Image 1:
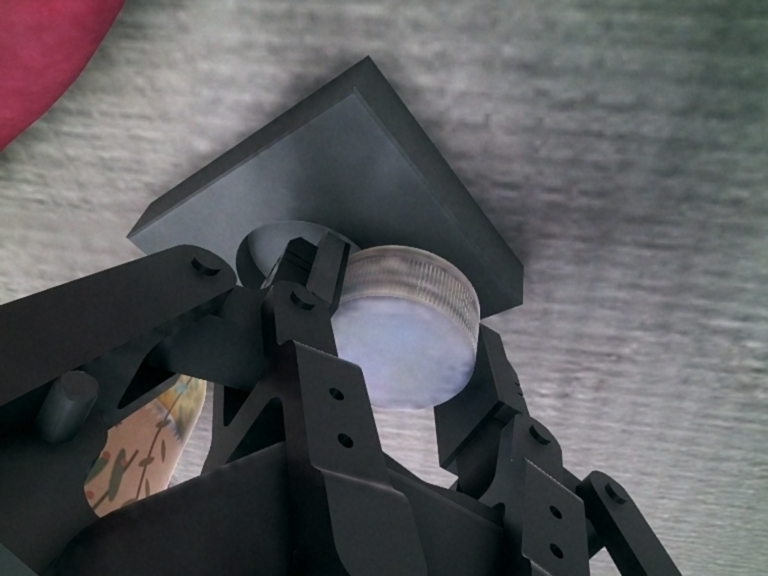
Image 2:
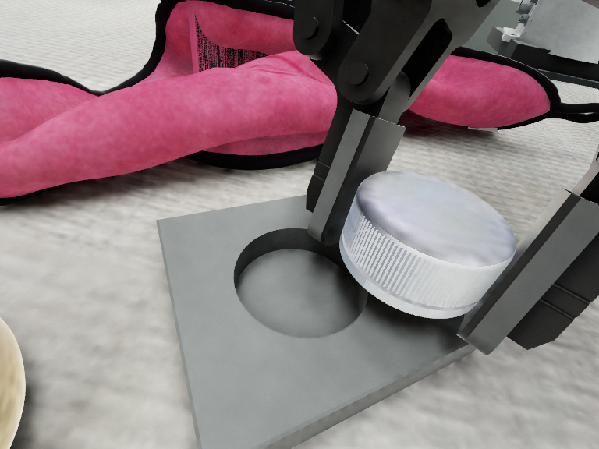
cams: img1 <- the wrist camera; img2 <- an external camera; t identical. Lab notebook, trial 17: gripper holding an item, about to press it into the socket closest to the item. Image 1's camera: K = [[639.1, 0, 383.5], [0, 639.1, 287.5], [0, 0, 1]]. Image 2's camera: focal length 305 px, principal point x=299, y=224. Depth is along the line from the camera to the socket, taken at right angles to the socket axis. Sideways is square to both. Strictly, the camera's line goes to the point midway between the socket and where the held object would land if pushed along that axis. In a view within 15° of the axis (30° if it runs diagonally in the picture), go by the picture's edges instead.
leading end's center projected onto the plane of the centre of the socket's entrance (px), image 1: x=407, y=276
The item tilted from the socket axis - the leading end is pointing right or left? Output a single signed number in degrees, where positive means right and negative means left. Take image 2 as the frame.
0
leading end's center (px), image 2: x=407, y=258
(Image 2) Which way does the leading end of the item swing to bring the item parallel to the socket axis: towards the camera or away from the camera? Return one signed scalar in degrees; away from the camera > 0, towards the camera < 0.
4
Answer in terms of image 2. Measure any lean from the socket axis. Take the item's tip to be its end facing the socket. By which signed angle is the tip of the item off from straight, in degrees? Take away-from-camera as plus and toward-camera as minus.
-4°
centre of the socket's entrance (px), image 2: x=302, y=274
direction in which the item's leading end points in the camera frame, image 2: [-0.16, 0.77, 0.62]
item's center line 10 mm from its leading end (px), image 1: x=395, y=335
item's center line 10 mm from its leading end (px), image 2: x=422, y=231
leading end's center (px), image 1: x=400, y=308
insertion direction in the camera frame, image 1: [0.17, -0.68, 0.71]
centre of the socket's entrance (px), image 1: x=306, y=278
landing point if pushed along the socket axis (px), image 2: x=393, y=283
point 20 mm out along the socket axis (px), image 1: x=287, y=331
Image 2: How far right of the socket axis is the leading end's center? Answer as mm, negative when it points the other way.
26.5
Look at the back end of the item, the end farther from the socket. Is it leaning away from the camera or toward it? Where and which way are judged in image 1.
Toward it
